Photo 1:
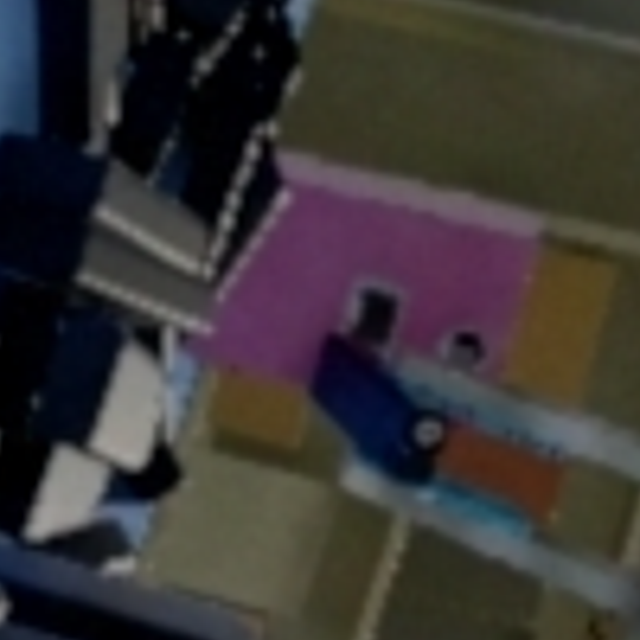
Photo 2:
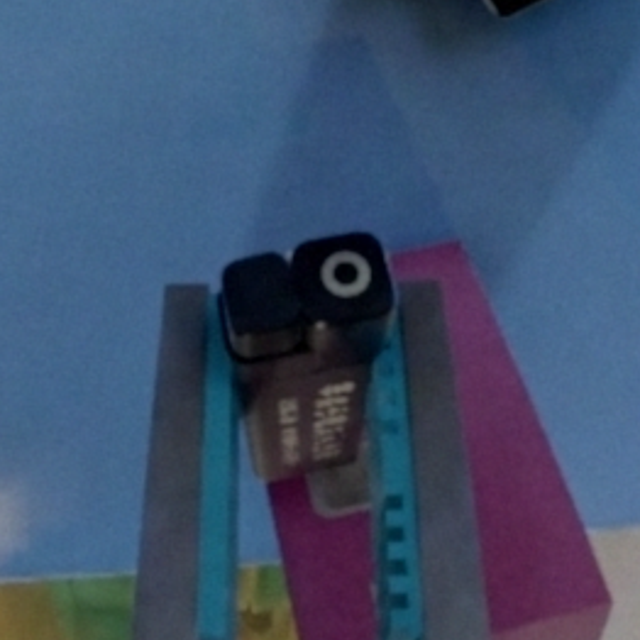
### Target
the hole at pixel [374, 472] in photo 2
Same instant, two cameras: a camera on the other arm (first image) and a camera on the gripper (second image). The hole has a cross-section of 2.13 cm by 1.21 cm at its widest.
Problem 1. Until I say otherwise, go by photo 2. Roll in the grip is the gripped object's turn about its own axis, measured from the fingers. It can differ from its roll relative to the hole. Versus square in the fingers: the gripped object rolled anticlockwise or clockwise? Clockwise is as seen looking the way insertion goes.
anticlockwise
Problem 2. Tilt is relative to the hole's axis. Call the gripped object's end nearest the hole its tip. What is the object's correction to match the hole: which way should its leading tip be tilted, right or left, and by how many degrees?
Right, 4 degrees
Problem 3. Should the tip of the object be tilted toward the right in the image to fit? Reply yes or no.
yes
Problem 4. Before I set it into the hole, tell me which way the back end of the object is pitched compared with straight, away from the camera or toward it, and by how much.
Toward the camera by 22°
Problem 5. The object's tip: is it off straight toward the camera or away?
Away, by 22°.
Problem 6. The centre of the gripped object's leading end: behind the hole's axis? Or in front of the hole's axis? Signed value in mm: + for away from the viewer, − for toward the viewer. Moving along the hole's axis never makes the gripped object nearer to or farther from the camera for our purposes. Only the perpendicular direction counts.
+5
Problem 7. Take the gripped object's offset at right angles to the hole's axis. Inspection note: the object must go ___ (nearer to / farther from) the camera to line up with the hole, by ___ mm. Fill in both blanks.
Nearer to, 5 mm
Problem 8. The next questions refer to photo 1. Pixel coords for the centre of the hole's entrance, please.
[370, 327]
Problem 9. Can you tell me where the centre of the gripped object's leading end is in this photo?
[333, 367]
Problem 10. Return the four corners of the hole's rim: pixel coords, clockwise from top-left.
[358, 284], [402, 295], [381, 370], [337, 359]
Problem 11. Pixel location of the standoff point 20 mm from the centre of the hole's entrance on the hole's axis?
[362, 343]
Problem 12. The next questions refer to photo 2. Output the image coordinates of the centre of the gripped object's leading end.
[303, 446]
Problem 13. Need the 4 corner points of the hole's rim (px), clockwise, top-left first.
[312, 460], [421, 433], [438, 485], [326, 512]
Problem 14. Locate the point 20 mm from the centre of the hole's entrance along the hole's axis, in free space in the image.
[367, 407]
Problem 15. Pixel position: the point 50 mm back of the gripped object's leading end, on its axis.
[303, 361]
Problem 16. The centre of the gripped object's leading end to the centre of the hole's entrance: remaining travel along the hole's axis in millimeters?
5 mm
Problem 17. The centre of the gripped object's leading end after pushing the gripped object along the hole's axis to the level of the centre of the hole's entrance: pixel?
[306, 460]
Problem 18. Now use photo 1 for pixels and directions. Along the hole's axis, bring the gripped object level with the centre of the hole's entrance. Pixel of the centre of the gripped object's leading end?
[335, 363]
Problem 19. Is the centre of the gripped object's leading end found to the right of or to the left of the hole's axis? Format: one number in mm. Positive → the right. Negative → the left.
-9
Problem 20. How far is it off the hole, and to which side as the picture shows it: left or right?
9 mm to the left
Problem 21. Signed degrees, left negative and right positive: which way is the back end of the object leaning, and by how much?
+22°
